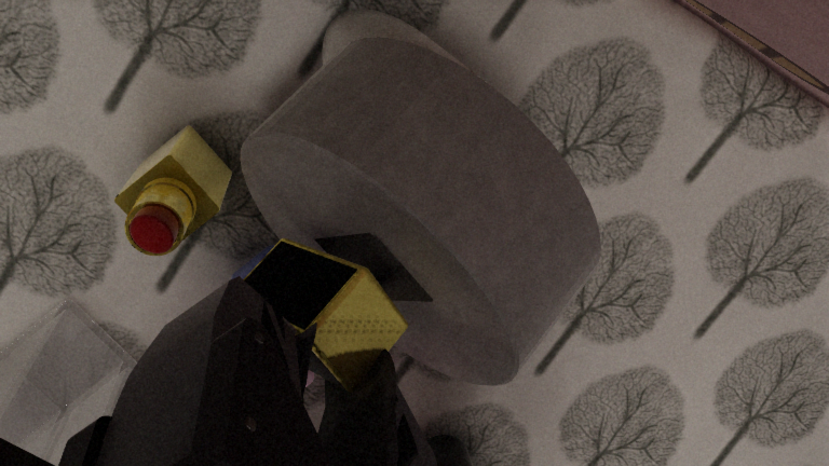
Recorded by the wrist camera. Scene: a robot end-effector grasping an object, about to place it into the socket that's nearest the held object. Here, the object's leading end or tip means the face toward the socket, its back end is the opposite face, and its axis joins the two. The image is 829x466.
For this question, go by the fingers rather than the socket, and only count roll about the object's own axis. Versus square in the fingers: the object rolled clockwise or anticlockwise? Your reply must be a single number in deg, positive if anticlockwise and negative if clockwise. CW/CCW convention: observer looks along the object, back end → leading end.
-10

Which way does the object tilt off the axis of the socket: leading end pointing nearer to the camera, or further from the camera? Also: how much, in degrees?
Nearer, 1°
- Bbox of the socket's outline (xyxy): [313, 232, 435, 302]
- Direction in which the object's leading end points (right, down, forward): [0.61, -0.71, 0.35]

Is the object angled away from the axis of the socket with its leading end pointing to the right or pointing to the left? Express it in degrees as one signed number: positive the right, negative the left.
-1
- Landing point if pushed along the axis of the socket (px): (364, 258)
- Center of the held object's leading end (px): (346, 279)
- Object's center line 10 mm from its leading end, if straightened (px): (319, 309)
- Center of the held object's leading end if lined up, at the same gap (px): (353, 289)
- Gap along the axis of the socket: 7.0 mm

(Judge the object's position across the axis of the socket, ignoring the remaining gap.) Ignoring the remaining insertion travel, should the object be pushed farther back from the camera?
Yes.

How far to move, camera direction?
2.6 mm away from the camera.
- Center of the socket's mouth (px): (371, 268)
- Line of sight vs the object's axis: 74°

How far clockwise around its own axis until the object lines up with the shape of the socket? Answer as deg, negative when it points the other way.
-19

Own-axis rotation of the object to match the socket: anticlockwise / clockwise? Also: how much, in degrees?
Anticlockwise, 19°
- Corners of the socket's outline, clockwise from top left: (313, 239), (373, 232), (435, 302), (369, 299)
